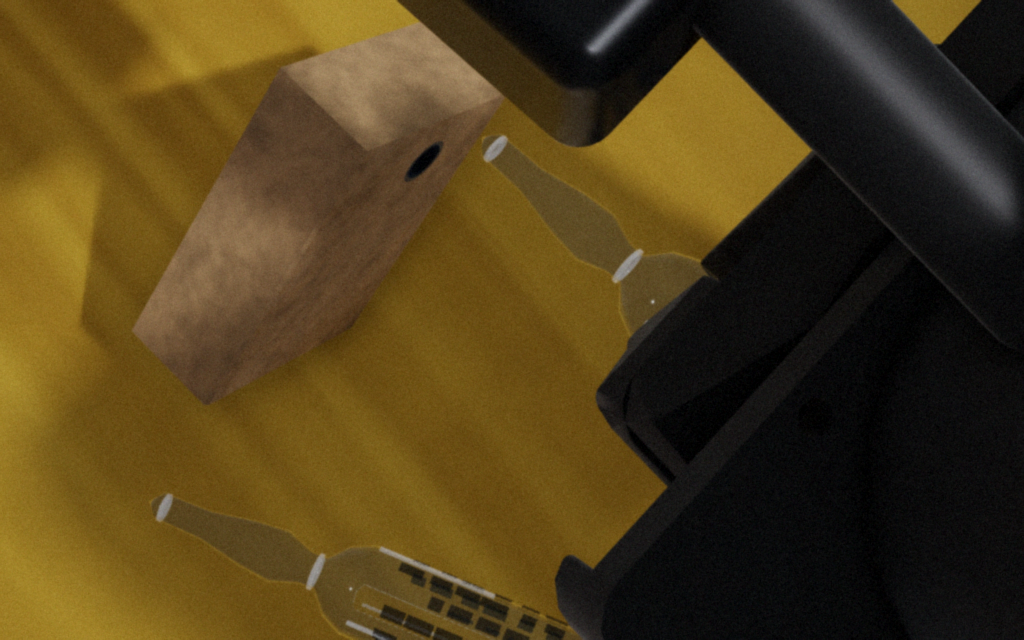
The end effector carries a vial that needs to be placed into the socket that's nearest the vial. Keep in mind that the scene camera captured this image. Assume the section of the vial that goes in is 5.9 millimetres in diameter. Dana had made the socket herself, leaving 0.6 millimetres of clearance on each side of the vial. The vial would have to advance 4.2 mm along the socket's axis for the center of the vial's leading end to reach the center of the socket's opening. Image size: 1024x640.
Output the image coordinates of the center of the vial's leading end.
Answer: (482, 137)

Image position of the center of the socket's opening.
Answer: (424, 161)

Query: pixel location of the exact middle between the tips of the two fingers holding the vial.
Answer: (694, 327)

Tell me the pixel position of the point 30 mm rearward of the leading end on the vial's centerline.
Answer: (618, 257)

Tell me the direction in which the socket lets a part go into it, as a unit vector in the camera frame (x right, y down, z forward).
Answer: [-0.71, -0.68, 0.18]

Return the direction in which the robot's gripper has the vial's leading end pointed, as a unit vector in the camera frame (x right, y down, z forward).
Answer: [-0.73, -0.66, 0.19]

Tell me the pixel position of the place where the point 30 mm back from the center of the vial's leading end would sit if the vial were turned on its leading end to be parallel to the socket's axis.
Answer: (614, 262)

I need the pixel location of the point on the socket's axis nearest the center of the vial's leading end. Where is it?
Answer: (441, 178)

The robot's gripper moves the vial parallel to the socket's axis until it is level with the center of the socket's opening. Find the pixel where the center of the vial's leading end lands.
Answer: (464, 119)

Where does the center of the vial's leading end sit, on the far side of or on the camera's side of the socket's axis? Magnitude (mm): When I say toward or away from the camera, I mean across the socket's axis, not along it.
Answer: 0 mm

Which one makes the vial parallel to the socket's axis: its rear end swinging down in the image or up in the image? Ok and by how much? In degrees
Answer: down, 2 degrees

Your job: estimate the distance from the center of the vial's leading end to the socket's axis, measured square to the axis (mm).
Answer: 9 mm
